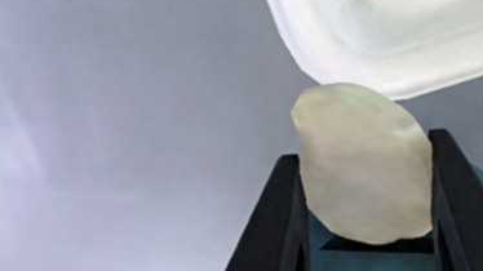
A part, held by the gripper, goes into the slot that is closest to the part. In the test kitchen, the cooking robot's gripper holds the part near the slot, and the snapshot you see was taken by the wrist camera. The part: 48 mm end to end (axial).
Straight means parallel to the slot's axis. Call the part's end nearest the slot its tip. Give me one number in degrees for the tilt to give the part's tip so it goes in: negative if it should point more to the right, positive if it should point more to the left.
+4.2°
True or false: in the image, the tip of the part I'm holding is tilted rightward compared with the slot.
True
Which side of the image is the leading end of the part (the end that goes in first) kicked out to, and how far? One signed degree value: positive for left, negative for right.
-4.2°
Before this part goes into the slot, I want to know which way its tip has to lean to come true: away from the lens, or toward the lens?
Toward the lens
